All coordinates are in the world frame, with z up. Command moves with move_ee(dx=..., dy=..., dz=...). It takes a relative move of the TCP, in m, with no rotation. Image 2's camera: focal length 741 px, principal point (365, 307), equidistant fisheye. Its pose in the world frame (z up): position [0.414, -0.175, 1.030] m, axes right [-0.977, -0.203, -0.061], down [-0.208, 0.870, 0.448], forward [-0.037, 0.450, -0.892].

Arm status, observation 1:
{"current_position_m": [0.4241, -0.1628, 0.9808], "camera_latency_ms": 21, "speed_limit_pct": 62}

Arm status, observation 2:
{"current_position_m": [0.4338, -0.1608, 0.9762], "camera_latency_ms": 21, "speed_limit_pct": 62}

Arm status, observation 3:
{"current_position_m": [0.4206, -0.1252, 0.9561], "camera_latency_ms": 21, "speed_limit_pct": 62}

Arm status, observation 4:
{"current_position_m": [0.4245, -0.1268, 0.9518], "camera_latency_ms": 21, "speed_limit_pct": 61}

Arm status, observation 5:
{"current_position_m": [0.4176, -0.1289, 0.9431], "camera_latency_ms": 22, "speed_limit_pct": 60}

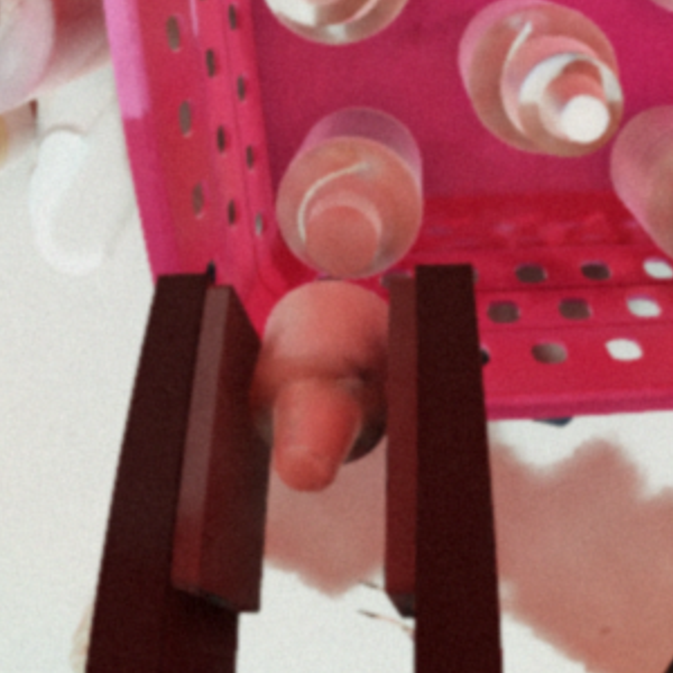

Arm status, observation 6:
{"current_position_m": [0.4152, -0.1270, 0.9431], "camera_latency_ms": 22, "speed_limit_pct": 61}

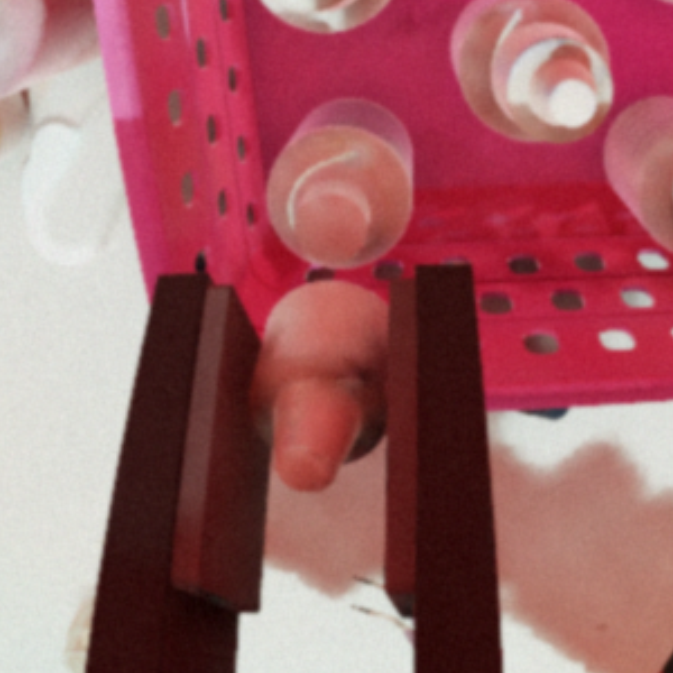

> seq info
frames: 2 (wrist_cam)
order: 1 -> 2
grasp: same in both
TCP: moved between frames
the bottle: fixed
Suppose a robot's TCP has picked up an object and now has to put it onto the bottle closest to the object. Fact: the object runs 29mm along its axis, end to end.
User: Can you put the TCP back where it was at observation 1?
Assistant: move_ee(dx=0.0089, dy=-0.0358, dz=0.0377)
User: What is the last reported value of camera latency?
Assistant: 22 ms
